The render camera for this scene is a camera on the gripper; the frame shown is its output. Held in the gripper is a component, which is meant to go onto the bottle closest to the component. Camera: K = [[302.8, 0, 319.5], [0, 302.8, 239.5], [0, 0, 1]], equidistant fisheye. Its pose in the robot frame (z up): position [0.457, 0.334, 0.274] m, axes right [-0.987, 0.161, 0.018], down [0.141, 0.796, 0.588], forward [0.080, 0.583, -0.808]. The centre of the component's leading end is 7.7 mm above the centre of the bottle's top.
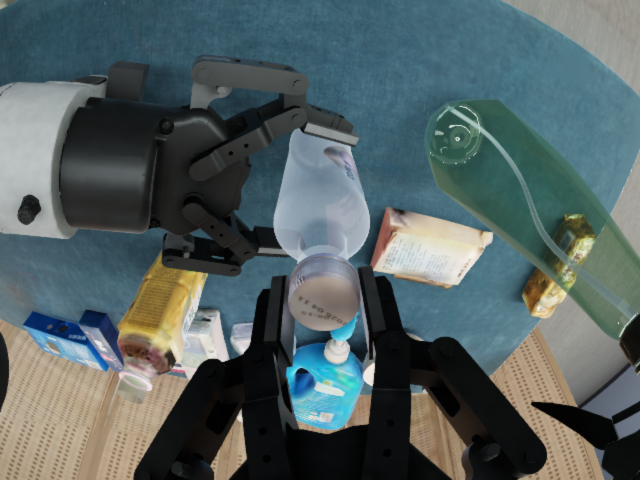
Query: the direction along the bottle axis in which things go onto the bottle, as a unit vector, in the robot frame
[0.00, 0.00, -1.00]
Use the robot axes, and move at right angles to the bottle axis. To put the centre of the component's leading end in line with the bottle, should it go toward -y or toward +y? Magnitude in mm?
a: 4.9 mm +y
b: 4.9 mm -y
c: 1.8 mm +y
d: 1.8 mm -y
b
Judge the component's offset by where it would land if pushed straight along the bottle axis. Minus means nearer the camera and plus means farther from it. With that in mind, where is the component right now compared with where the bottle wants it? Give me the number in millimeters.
+4.9 mm
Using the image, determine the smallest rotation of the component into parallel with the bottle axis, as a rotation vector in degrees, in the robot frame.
[-12, 0, 0]
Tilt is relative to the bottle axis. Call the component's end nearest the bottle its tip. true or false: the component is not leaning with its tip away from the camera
false
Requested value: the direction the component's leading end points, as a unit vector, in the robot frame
[0.01, 0.20, -0.98]
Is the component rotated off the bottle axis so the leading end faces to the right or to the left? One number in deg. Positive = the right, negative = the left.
1
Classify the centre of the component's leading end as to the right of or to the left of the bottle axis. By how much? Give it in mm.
Right, 0.4 mm
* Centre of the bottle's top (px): [322, 265]
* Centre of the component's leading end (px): [324, 283]
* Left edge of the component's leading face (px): [290, 284]
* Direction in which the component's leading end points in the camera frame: [0.01, -0.42, 0.91]
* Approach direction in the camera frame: [-0.02, -0.59, 0.81]
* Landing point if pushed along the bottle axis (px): [323, 272]
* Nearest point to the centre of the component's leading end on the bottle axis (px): [323, 275]
